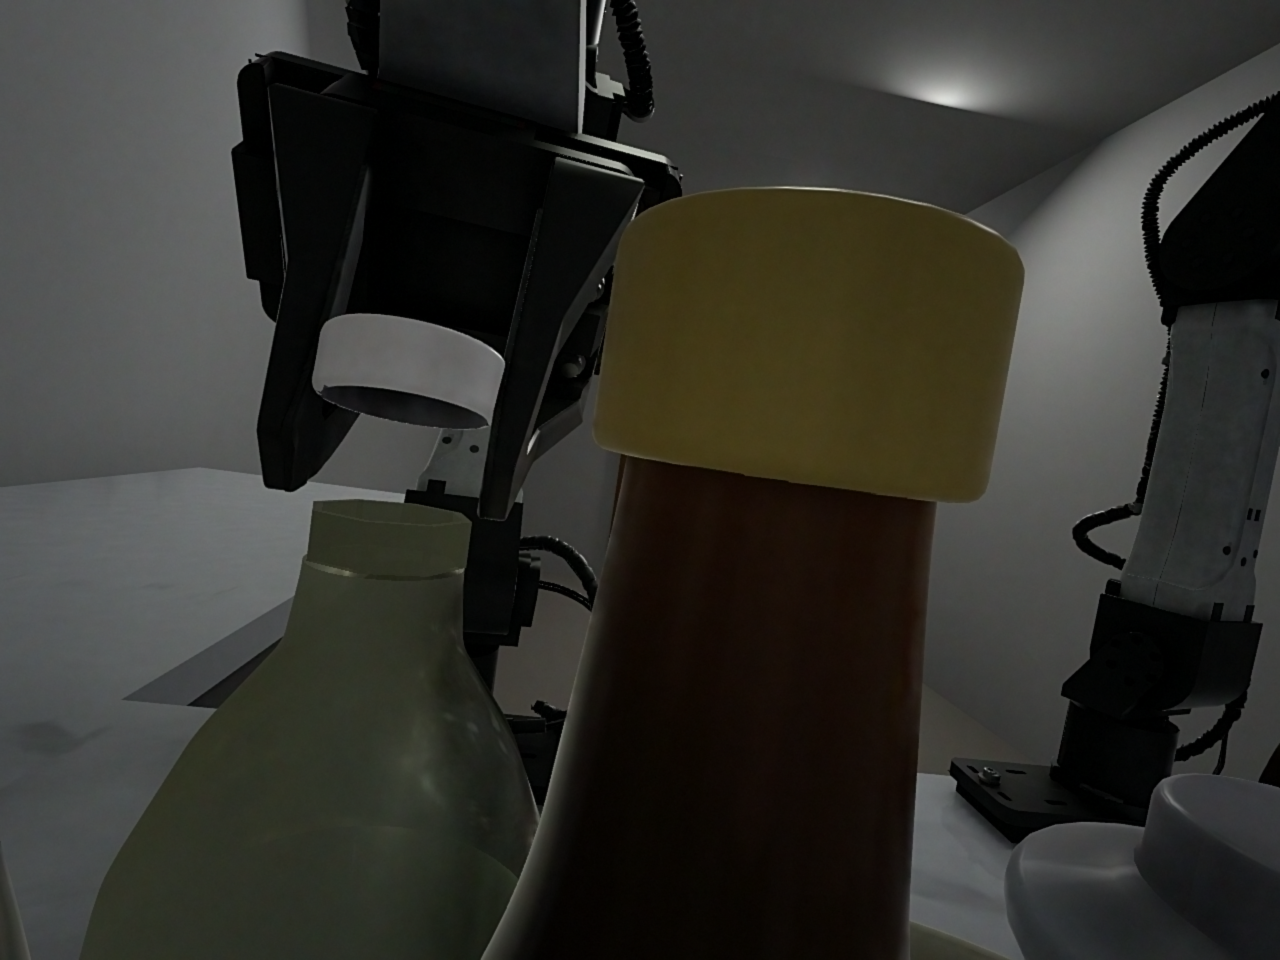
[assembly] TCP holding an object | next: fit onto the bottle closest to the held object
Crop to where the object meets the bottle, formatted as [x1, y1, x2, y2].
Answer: [230, 310, 560, 640]
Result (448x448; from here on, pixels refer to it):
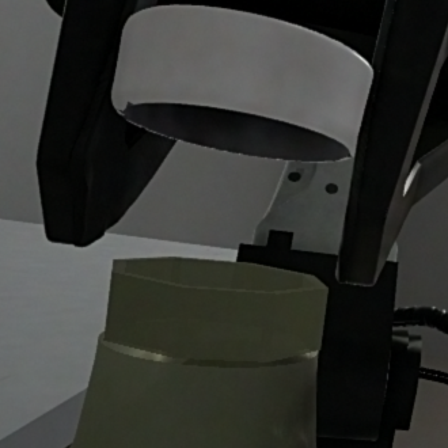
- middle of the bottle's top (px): (221, 273)
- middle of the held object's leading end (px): (240, 135)
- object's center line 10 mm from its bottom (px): (253, 61)
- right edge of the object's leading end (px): (363, 158)
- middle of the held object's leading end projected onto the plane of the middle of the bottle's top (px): (224, 266)
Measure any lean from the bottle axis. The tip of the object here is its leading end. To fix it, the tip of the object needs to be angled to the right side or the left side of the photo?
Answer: It needs to be angled to the right side.
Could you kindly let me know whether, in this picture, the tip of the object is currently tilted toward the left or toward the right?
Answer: The tip is tilted toward the left.
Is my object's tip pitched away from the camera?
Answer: No.
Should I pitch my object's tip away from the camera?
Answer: Yes.
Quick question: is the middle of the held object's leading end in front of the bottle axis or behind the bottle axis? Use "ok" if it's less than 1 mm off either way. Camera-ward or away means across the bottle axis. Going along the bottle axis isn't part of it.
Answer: behind
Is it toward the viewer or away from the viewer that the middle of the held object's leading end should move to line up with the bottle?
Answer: toward
